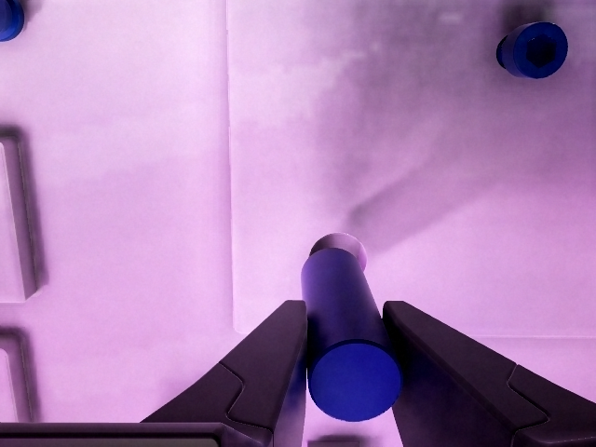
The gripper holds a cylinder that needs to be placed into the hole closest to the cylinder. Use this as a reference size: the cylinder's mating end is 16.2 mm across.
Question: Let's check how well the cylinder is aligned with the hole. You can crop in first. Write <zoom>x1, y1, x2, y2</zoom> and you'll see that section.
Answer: <zoom>220, 207, 460, 447</zoom>
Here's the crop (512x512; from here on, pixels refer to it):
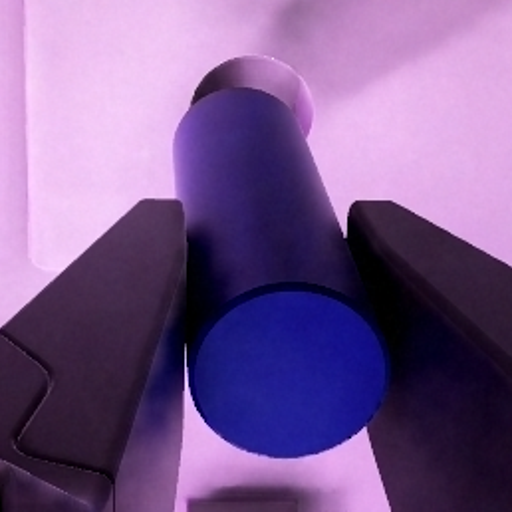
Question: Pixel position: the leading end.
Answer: [238, 148]
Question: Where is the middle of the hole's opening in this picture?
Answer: [251, 114]
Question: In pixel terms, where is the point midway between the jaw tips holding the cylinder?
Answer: [252, 253]
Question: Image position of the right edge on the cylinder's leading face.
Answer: [303, 134]
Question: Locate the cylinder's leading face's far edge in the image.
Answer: [251, 208]
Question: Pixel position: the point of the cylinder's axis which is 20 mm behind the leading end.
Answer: [252, 219]
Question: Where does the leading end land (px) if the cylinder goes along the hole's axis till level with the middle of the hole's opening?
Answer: [229, 101]
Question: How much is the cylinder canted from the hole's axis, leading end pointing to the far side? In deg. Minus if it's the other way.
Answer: 0
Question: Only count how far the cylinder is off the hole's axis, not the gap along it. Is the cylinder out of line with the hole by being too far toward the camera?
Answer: Yes
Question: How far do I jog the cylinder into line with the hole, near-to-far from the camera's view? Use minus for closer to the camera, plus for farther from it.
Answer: +2.5 mm
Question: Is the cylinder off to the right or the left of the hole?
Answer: It's off to the left.
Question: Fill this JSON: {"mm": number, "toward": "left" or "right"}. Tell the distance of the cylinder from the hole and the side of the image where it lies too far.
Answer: {"mm": 2.5, "toward": "left"}
